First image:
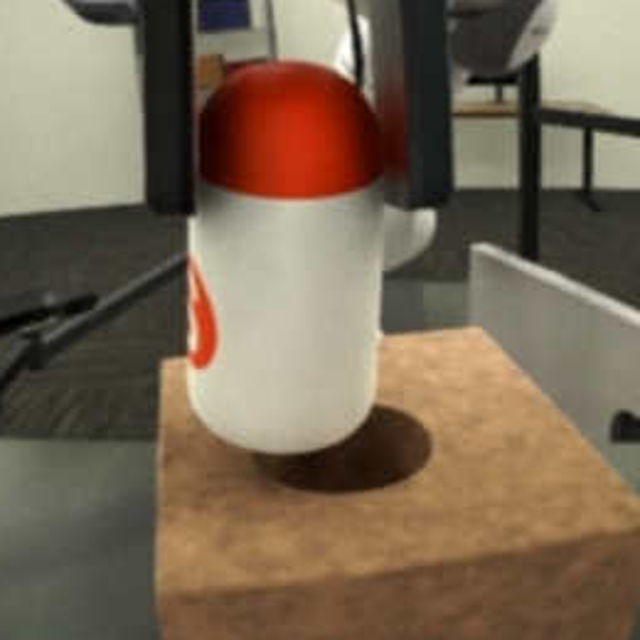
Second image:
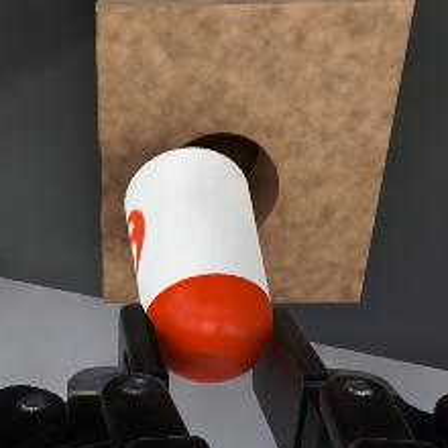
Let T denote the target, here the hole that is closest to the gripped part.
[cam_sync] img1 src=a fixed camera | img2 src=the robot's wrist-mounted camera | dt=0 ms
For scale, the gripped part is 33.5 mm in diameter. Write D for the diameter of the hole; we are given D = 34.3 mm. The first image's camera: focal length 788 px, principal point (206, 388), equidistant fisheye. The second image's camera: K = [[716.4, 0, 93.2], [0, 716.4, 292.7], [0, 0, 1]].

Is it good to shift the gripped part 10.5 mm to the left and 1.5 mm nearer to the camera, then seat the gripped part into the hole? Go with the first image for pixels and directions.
Not yet. That move goes the wrong way. Tilt the gripped part's back end 5 degrees to the left and 14 degrees further from the camera, pivoting on its leading end. Shift the gripped part 10.5 mm to the right and 1.5 mm nearer to the camera. Then push it straight in.
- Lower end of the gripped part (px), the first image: (281, 396)
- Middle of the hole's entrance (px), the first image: (340, 443)
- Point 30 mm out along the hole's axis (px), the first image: (335, 288)
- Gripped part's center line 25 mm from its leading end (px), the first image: (284, 279)
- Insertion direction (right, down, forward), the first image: [0.10, 0.90, 0.42]
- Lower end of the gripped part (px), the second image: (185, 194)
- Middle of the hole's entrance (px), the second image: (218, 191)
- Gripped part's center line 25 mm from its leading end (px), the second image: (196, 256)
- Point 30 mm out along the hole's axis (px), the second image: (231, 237)
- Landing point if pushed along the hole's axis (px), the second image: (182, 182)
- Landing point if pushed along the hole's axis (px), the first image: (284, 441)

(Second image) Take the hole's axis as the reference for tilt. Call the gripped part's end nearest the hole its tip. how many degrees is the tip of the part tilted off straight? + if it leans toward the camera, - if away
+15°

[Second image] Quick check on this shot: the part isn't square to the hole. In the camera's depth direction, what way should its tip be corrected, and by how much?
Away from the camera, 15°
